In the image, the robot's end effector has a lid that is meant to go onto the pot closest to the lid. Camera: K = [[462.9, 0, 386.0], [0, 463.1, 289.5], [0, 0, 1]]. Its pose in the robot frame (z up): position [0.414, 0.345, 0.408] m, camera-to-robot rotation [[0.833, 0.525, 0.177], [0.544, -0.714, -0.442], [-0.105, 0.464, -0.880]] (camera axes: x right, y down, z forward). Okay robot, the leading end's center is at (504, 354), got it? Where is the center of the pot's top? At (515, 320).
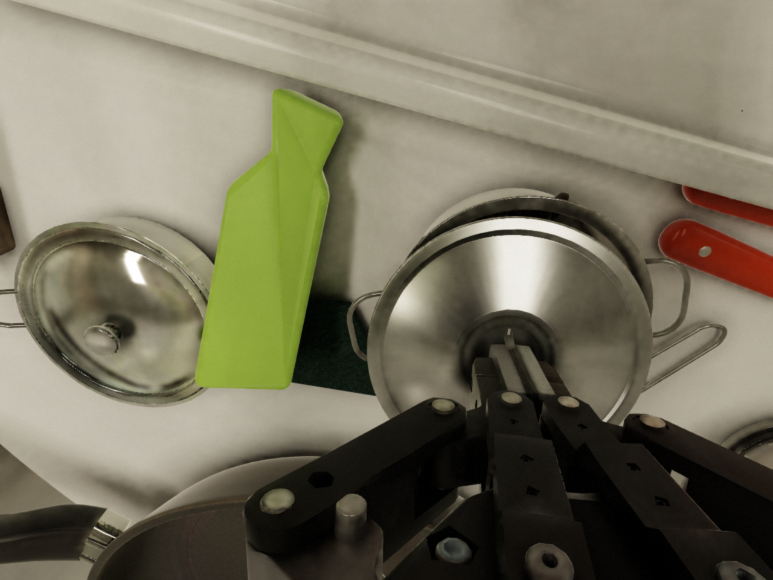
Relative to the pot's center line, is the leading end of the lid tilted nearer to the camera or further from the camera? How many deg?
10° further
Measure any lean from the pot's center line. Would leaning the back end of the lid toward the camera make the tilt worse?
Yes
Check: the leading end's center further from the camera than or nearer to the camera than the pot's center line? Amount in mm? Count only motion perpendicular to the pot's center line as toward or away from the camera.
1.5 mm further
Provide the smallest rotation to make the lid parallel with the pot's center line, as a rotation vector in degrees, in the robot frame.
[10, 5, 0]
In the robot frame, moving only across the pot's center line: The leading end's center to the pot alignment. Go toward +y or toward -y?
+y
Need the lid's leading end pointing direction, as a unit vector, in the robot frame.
[0.08, -0.17, -0.98]
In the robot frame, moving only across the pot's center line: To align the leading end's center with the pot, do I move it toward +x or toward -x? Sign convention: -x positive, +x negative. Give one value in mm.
-3.0
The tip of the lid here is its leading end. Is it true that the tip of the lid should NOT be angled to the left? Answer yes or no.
yes
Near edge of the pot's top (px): (488, 200)
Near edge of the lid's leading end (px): (470, 222)
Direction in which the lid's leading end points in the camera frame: [0.08, -0.29, 0.95]
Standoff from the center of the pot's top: 18.3 mm
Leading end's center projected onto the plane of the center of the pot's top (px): (499, 327)
